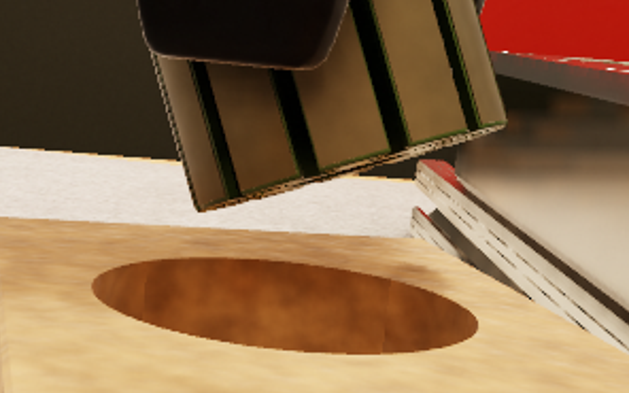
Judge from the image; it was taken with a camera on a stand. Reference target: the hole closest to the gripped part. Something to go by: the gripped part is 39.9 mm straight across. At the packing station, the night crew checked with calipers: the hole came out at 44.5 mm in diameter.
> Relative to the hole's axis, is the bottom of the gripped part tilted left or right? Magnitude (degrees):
22° right

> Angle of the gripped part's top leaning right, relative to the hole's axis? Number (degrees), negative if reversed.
-22

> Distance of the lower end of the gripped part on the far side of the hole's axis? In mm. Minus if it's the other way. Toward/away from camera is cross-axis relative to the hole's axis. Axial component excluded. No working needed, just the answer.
14.6

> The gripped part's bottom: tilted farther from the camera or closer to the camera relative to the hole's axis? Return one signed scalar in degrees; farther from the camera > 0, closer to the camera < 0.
-9

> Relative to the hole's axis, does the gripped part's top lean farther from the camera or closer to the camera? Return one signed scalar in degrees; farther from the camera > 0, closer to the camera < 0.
9

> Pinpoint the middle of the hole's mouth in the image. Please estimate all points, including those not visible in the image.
(283, 299)

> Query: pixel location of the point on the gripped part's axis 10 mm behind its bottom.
(328, 93)

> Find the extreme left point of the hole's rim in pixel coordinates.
(94, 278)

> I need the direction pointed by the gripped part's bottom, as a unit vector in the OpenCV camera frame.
[0.27, 0.96, -0.01]

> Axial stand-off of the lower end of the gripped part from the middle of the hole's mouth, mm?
14.0 mm

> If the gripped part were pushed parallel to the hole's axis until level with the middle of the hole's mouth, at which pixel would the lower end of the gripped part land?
(337, 279)

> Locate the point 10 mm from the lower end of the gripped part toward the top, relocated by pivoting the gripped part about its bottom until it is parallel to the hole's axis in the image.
(358, 90)
